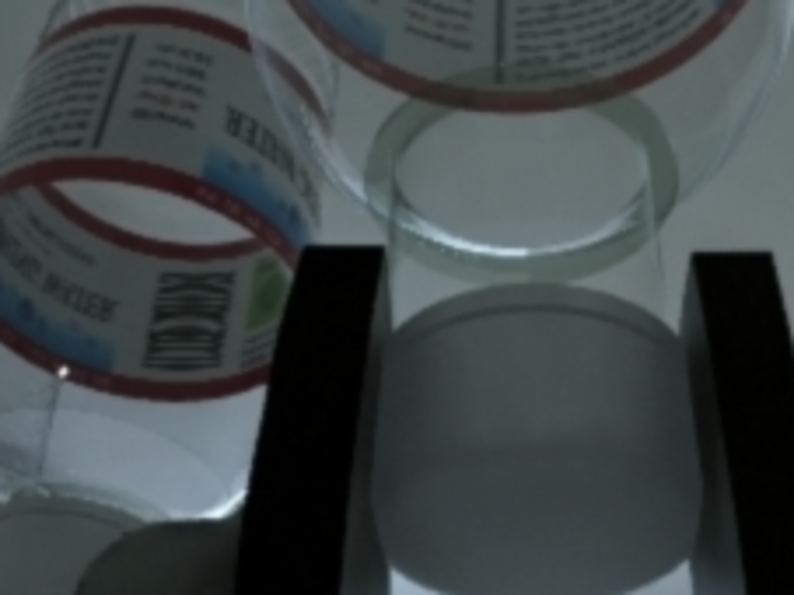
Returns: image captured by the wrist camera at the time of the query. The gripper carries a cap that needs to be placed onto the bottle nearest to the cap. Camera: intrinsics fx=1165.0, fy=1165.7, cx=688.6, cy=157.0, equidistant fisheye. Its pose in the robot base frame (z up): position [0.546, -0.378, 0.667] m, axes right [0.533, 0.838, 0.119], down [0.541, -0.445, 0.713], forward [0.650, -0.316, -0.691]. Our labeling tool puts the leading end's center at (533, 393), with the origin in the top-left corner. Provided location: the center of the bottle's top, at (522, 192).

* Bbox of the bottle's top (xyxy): [364, 73, 678, 290]
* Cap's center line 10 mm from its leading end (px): (536, 489)
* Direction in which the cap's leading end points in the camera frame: [-0.11, -0.65, 0.75]
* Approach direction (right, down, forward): [-0.12, -0.71, 0.69]
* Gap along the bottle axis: 0.019 m
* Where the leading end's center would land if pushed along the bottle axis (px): (526, 228)
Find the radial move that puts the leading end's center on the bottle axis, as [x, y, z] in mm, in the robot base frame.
[-4.3, 2.8, 0.0]
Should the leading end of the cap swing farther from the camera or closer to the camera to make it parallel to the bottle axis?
Closer
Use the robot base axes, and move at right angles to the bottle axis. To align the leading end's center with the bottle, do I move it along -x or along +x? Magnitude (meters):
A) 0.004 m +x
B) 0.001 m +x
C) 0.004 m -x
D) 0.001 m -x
C
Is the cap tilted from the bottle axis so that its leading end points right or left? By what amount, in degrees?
1 deg right
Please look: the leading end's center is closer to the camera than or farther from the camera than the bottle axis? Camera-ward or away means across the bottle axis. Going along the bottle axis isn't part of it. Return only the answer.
Farther
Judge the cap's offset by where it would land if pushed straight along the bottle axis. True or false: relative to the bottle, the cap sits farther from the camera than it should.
True
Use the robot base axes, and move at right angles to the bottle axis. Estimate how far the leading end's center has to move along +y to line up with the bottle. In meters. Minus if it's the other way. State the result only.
0.003
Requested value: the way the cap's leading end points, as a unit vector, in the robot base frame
[0.08, -0.04, -1.00]
